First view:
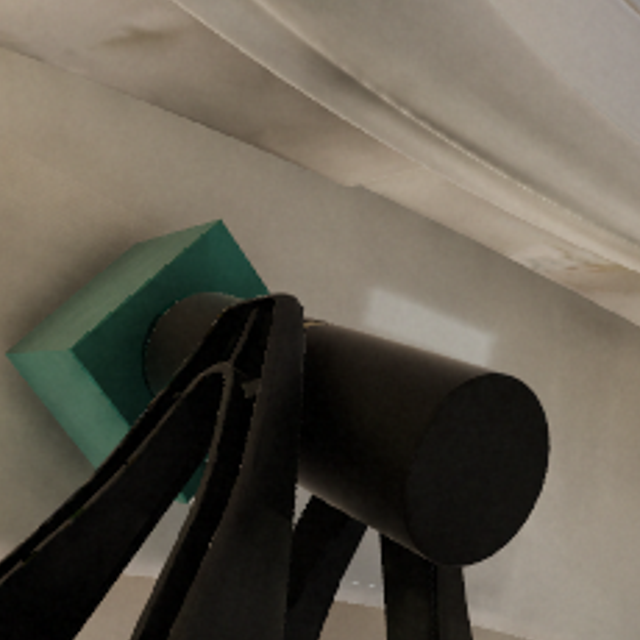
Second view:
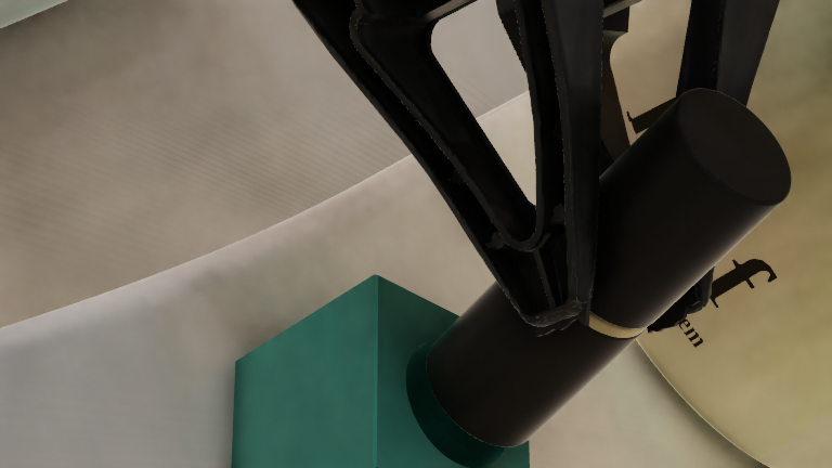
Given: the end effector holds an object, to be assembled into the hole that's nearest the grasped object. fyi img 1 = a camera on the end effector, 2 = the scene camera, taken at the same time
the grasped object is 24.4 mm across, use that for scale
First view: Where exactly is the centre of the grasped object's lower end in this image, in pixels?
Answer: (204, 357)

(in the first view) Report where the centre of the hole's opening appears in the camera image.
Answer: (200, 359)

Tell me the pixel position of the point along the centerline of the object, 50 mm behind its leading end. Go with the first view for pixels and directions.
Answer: (365, 423)

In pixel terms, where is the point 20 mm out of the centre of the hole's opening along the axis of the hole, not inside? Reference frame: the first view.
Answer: (256, 358)

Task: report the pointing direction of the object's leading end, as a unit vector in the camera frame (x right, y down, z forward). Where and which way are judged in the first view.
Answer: [-0.45, -0.26, 0.85]

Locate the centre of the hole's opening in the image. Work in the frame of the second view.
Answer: (457, 403)

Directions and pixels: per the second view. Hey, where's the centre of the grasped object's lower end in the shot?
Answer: (480, 391)

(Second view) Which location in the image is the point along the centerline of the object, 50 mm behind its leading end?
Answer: (647, 229)

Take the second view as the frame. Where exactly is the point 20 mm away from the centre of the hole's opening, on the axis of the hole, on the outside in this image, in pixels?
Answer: (534, 359)

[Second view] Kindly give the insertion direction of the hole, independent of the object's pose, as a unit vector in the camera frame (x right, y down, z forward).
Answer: [-0.67, 0.42, 0.61]

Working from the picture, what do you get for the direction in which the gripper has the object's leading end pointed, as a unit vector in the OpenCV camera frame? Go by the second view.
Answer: [-0.56, 0.59, 0.59]

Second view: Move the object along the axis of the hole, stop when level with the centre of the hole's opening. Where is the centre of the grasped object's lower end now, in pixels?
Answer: (463, 401)

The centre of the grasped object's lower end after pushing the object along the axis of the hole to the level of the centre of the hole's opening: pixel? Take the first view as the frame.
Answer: (192, 357)

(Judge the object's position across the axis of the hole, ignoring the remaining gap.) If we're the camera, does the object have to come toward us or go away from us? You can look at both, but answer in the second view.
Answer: toward us
